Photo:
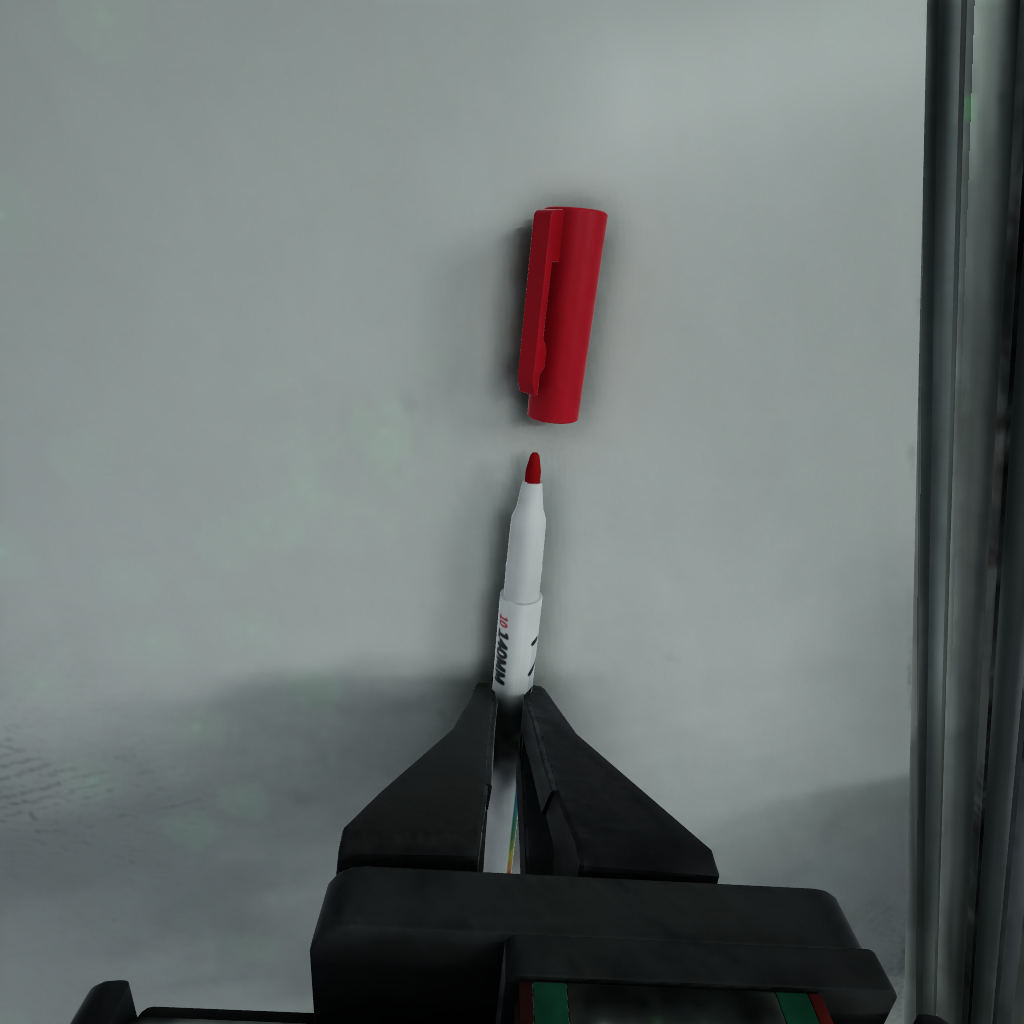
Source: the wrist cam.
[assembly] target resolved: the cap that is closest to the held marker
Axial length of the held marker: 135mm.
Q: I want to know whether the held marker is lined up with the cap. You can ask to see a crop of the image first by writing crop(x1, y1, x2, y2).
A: crop(430, 350, 660, 580)
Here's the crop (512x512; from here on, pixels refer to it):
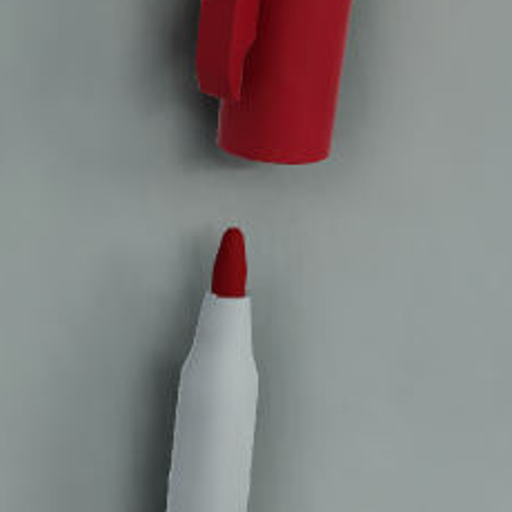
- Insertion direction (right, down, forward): [0.08, -0.92, -0.39]
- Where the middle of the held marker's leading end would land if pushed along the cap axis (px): (241, 151)
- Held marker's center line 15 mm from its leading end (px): (220, 370)
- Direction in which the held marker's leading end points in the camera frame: [0.08, -0.93, -0.37]
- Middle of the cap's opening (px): (273, 150)
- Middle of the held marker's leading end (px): (234, 227)
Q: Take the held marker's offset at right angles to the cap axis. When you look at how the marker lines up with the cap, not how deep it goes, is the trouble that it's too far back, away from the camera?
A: No
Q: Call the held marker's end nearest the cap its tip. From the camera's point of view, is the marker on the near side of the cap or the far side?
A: The near side.
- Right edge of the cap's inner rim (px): (322, 155)
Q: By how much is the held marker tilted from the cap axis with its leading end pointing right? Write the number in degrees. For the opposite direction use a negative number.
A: 0
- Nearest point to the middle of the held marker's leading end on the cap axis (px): (265, 225)
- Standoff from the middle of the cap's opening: 8 mm
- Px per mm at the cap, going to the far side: 2.5
